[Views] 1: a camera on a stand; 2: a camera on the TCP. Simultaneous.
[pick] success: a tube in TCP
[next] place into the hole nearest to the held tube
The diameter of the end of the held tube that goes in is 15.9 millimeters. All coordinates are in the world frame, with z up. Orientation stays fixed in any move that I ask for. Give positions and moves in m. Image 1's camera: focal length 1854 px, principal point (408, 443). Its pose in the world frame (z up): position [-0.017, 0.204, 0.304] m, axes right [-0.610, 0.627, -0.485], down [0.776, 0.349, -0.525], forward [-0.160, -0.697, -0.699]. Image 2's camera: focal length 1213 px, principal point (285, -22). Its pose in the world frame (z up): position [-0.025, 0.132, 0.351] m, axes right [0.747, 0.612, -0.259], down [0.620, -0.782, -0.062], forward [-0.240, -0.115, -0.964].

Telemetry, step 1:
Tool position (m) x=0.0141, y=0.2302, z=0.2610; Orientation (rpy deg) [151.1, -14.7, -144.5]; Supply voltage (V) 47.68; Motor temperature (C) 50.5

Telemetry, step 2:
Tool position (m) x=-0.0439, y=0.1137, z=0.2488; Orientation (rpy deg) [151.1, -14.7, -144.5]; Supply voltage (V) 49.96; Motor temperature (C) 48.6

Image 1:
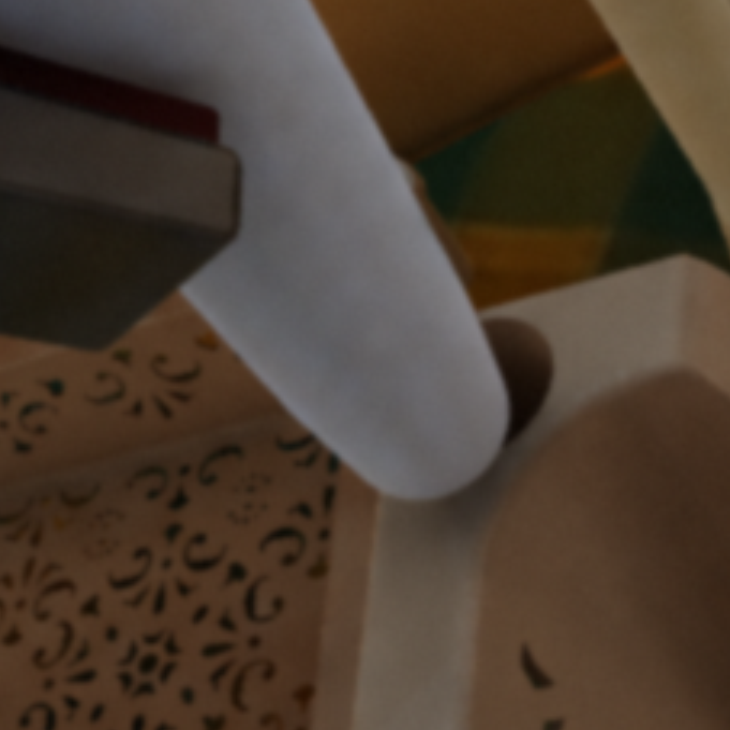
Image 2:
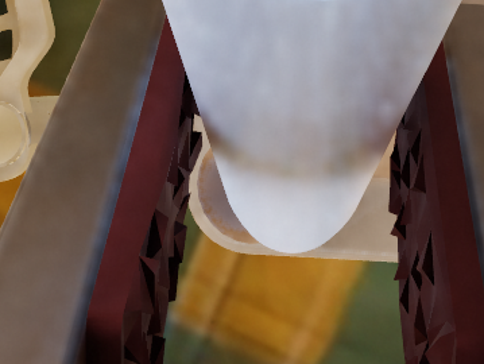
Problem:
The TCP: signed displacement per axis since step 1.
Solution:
x=-0.0580, y=-0.1165, z=-0.0122

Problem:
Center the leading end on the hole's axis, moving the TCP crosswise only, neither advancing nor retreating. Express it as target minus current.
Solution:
x=-0.0065, y=-0.0047, z=0.0000
